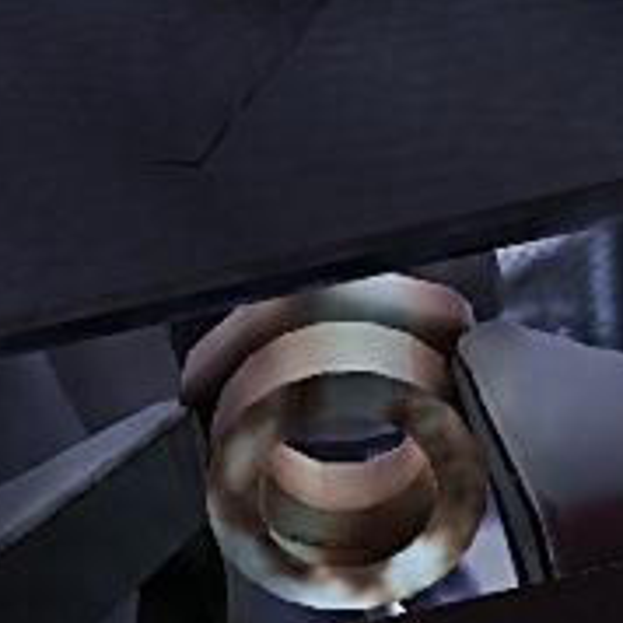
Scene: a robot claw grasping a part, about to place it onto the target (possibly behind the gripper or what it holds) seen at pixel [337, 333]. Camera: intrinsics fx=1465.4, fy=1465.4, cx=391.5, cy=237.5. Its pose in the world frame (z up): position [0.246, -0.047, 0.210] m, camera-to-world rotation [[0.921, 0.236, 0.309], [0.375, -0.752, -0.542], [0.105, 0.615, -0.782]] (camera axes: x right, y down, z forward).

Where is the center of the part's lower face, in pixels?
[343, 391]
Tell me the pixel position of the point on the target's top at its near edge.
[322, 200]
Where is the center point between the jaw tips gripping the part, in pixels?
[350, 423]
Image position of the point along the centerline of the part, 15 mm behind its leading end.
[347, 487]
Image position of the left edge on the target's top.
[171, 353]
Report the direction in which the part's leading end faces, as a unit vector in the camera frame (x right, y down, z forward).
[-0.05, -0.40, 0.91]
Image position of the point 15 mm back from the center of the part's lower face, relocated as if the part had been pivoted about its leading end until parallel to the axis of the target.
[358, 523]
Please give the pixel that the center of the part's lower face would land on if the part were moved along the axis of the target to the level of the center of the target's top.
[337, 337]
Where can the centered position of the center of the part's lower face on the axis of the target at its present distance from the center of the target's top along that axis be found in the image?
[344, 388]
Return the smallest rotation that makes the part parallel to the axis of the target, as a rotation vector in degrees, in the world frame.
[12, 8, 0]
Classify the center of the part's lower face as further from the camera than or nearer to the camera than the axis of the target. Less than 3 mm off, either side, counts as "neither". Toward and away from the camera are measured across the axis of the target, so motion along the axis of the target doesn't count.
neither
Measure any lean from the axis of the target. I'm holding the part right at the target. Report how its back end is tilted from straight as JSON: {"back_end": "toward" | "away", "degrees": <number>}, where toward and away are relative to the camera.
{"back_end": "toward", "degrees": 14.5}
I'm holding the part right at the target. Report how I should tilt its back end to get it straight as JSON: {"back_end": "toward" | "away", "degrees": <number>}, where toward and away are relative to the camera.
{"back_end": "away", "degrees": 14.5}
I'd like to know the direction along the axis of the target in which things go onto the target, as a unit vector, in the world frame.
[0.00, 0.00, -1.00]
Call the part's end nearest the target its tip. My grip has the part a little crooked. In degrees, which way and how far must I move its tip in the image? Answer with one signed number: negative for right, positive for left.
2.2°
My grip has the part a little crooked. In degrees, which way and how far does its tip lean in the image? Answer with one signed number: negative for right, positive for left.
-2.2°
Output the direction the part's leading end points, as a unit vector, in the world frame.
[0.14, -0.21, -0.97]
